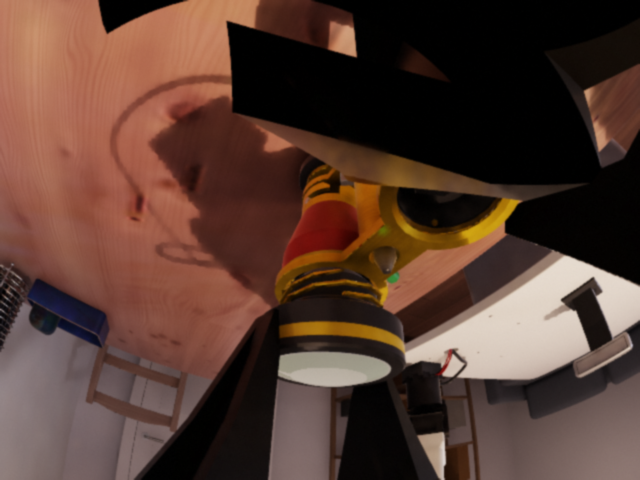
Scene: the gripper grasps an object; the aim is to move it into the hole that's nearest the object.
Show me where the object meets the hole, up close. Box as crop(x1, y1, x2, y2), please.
crop(220, 160, 500, 440)
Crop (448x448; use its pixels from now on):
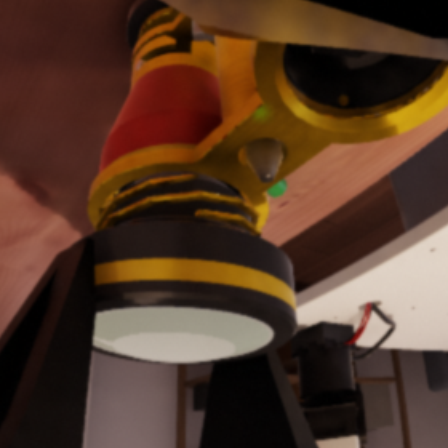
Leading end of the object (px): (179, 202)
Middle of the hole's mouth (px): (178, 218)
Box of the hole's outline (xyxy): [104, 175, 251, 251]
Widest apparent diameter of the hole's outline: 148 px
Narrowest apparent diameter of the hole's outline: 76 px
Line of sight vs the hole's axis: 59 degrees
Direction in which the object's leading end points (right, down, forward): [0.05, -0.74, 0.67]
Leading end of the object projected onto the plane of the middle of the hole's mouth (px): (179, 176)

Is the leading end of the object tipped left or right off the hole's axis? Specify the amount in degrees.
1 degree right

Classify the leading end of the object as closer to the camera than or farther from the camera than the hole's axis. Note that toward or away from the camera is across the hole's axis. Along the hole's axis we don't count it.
Closer

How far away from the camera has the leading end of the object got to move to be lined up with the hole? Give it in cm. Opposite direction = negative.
2.11
